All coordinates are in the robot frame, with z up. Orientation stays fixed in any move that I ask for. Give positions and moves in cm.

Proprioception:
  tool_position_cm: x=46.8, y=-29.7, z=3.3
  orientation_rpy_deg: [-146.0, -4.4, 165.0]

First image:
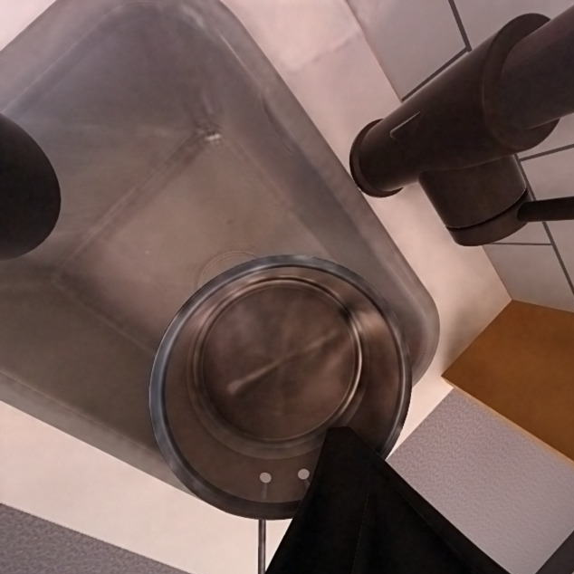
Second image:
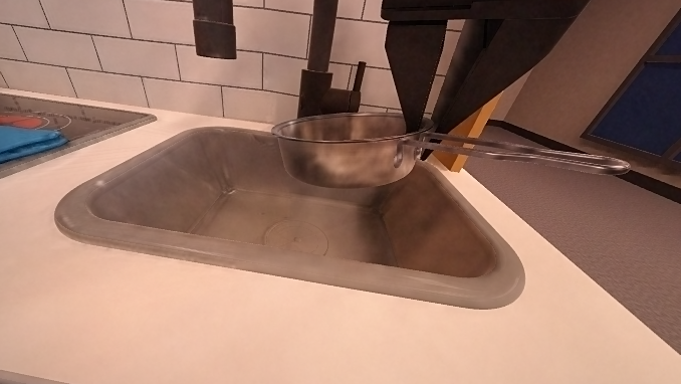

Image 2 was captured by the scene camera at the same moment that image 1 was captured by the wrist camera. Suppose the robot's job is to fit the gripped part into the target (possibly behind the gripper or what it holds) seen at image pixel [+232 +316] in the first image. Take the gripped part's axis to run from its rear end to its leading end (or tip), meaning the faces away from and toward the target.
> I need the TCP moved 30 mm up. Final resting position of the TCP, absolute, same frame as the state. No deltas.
x=46.8, y=-29.7, z=6.3
